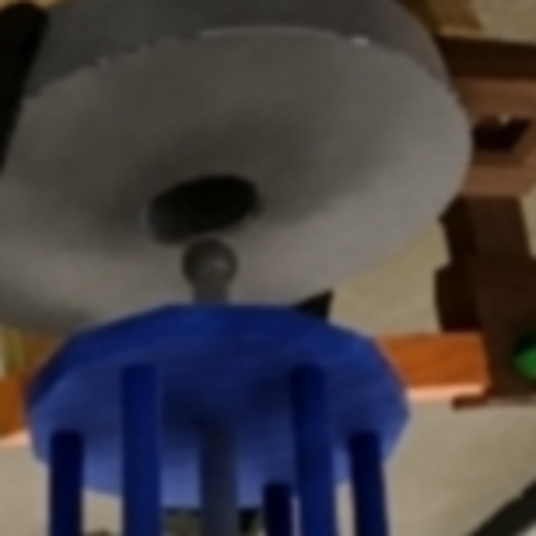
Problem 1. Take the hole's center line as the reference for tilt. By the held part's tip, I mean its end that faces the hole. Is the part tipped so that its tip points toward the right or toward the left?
Its tip points toward the right.

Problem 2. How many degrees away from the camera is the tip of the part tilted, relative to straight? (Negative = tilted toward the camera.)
7°

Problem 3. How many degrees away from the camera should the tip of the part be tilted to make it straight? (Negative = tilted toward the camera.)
-7°

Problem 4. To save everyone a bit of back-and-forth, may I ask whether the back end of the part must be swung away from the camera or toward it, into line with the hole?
Away
